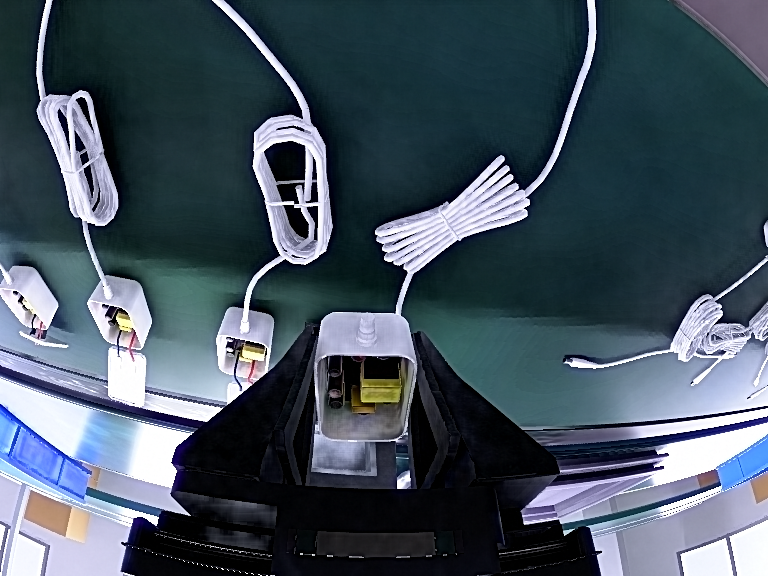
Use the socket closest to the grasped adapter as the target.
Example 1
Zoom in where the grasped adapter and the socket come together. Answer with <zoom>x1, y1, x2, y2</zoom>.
<zoom>210, 210, 500, 500</zoom>
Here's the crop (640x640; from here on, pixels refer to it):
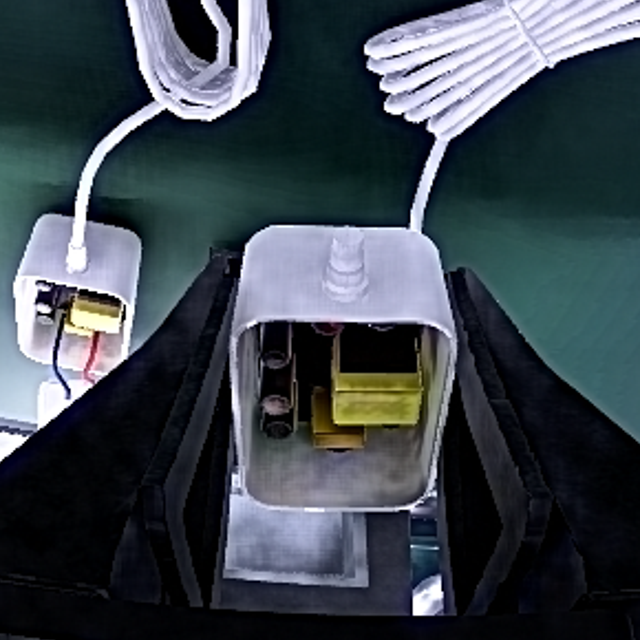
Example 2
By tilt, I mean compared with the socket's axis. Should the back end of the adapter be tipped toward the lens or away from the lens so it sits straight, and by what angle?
Toward the lens, 11°
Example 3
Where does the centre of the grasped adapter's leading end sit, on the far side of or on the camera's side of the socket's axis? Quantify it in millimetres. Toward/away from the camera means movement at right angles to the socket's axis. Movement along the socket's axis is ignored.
Camera's side, 3.8 mm
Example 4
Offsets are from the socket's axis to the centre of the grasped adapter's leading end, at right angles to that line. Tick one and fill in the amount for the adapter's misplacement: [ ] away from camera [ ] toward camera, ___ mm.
Toward camera, 3.8 mm
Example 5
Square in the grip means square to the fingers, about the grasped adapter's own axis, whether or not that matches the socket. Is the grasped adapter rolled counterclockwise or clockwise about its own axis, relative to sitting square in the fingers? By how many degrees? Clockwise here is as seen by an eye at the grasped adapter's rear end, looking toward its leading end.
Counterclockwise, 1°
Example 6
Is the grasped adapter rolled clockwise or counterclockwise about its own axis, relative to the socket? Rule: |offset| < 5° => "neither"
neither
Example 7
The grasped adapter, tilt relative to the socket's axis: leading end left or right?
Right
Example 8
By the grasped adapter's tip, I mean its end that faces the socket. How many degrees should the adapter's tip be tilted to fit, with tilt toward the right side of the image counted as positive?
-12°
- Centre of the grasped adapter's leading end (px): (334, 461)
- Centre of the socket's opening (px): (284, 525)
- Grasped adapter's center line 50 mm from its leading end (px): (345, 257)
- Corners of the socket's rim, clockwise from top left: (217, 471), (354, 484), (354, 578), (209, 566)
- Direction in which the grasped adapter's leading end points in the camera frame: [-0.07, 0.84, 0.53]
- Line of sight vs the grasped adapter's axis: 38°
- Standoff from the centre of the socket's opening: 53.0 mm
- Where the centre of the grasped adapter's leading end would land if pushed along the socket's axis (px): (296, 545)
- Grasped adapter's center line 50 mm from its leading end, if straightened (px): (396, 321)
